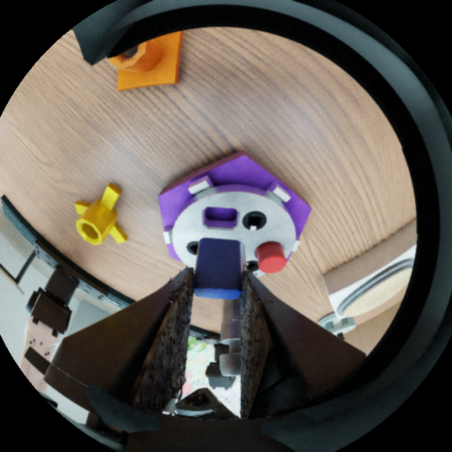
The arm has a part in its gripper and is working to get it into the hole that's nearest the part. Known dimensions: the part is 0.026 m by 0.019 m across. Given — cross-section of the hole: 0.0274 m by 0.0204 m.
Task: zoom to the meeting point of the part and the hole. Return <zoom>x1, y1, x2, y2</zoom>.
<zoom>160, 190, 290, 320</zoom>
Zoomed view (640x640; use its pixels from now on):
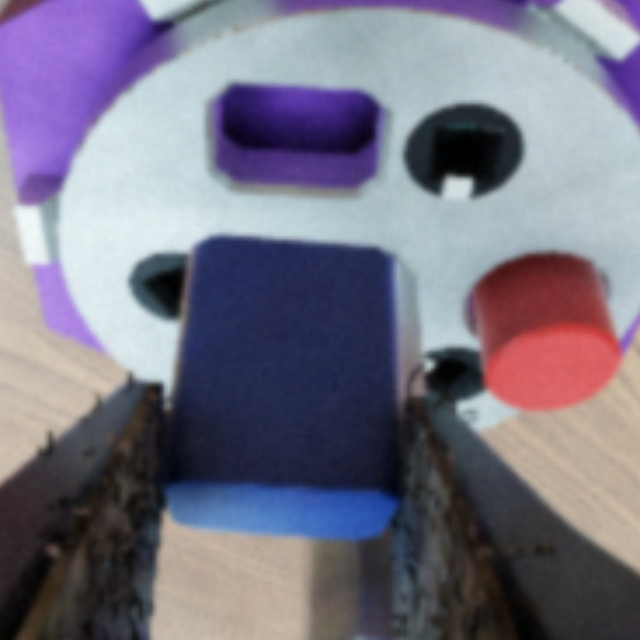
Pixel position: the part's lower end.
[292, 277]
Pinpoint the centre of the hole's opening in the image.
[297, 143]
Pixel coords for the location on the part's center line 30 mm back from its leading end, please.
[280, 499]
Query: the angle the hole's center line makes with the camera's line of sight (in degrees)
38°
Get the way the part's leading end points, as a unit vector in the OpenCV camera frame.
[0.02, -0.77, 0.64]
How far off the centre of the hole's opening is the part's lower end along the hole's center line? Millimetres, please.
33 mm
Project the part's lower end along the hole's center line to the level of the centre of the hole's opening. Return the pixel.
[300, 125]
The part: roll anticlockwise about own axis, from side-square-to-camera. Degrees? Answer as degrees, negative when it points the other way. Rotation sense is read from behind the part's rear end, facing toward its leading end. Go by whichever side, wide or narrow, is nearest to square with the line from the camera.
-2
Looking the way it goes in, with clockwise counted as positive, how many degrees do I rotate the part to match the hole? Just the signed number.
-2
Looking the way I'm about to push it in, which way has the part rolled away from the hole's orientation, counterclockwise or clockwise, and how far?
Clockwise, 2°.
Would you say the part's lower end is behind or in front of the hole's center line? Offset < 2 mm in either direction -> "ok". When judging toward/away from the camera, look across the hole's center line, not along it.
In front
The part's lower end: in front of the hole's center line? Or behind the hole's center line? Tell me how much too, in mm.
In front, 4 mm
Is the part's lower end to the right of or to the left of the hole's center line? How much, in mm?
0 mm
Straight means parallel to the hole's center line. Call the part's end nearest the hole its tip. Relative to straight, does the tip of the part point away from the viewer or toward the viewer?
toward
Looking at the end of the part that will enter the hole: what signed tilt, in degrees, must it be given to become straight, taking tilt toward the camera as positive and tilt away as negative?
-10°
